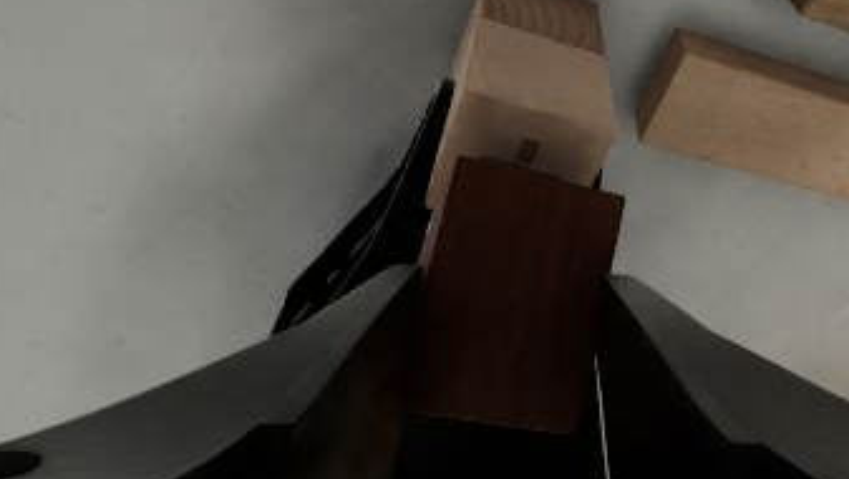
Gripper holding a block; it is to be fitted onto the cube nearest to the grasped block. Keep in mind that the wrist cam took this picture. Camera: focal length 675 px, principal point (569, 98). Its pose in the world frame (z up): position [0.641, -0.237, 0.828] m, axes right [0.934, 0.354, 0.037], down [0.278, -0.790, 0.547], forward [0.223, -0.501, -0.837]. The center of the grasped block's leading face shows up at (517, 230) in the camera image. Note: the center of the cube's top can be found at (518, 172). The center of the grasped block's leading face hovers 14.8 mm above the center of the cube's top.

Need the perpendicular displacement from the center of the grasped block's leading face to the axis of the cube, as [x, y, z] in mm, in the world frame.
[-0.5, 0.6, 0.0]

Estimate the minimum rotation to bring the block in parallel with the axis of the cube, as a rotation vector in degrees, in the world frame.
[-2, -2, 0]

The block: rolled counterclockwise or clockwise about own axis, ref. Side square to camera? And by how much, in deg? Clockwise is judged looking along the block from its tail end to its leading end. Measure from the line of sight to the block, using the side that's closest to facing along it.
clockwise, 18.6°

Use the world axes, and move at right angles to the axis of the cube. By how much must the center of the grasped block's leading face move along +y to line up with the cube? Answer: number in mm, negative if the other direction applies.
+1

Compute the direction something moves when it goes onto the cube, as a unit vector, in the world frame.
[0.00, 0.00, -1.00]

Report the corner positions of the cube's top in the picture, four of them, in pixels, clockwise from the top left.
(463, 89), (620, 134), (564, 244), (422, 209)

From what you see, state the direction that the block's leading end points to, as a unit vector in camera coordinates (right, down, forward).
[-0.06, -0.59, 0.81]

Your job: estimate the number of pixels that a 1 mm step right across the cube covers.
5.2

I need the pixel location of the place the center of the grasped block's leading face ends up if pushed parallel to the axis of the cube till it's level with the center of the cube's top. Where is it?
(519, 175)
